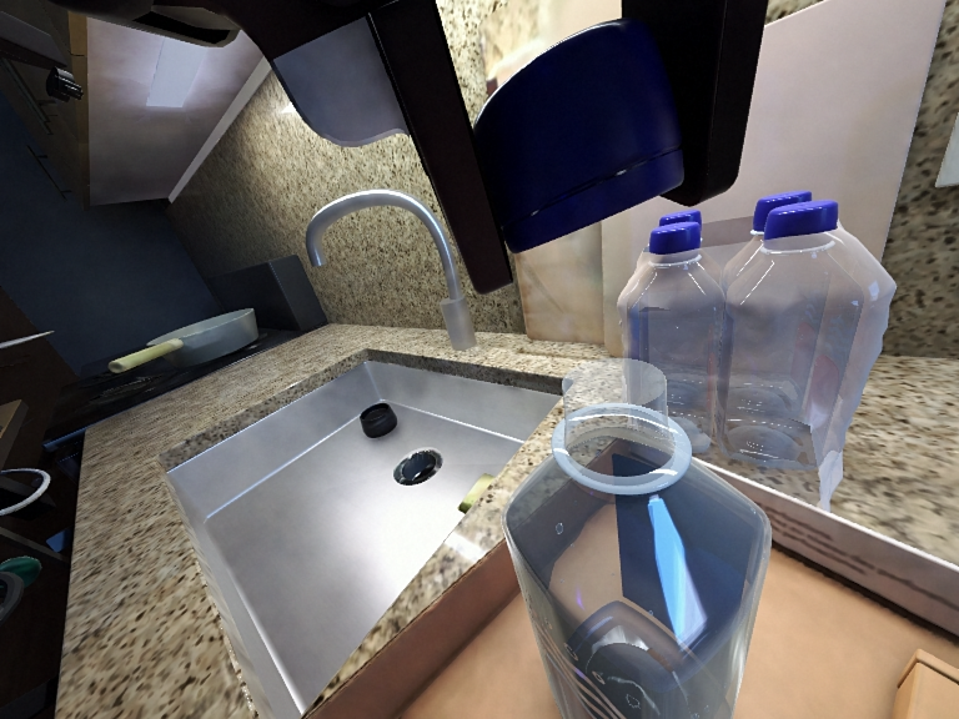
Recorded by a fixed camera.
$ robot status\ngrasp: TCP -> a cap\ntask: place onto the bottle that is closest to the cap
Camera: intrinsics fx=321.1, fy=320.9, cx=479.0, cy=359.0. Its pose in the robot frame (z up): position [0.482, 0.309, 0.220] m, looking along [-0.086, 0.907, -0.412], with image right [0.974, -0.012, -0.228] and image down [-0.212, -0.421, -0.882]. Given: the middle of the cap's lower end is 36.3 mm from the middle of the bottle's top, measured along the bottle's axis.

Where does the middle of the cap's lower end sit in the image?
(589, 222)
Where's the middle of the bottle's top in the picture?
(611, 380)
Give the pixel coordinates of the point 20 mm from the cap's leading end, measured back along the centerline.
(554, 100)
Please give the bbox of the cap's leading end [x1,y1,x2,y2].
[511, 182, 685, 255]
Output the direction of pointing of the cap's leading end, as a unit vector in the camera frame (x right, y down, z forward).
[0.38, 0.88, 0.28]
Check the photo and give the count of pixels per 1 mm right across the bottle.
4.6
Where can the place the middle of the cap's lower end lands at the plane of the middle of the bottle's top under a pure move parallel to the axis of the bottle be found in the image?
(602, 390)
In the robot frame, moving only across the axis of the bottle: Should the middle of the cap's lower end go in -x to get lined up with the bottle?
No
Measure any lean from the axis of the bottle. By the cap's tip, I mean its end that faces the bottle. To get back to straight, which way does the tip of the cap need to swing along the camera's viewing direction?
Away from the camera
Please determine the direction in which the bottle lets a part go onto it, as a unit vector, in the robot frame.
[0.00, 0.00, -1.00]
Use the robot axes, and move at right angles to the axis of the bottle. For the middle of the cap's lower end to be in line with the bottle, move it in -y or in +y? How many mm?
+y, 3 mm
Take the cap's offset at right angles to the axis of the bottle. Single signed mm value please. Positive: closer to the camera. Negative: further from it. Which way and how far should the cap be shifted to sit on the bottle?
-4
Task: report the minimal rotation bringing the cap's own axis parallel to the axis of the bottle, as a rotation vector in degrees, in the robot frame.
[7, 9, 0]
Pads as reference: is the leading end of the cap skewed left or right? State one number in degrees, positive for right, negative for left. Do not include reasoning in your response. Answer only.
0
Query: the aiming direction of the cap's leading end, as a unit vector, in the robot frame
[0.16, -0.12, -0.98]
